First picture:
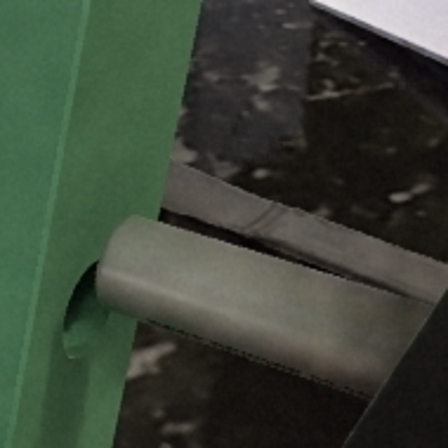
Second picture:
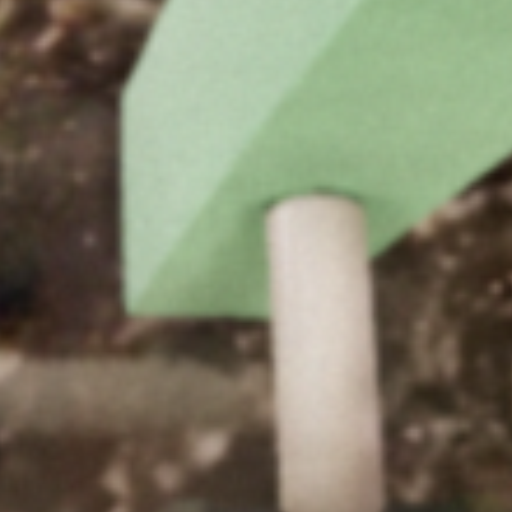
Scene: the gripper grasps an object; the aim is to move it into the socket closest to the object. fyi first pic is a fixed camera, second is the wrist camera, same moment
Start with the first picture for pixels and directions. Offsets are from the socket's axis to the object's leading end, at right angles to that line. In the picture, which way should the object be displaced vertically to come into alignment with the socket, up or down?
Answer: Down

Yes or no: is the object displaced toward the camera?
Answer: Yes

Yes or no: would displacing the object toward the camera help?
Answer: No
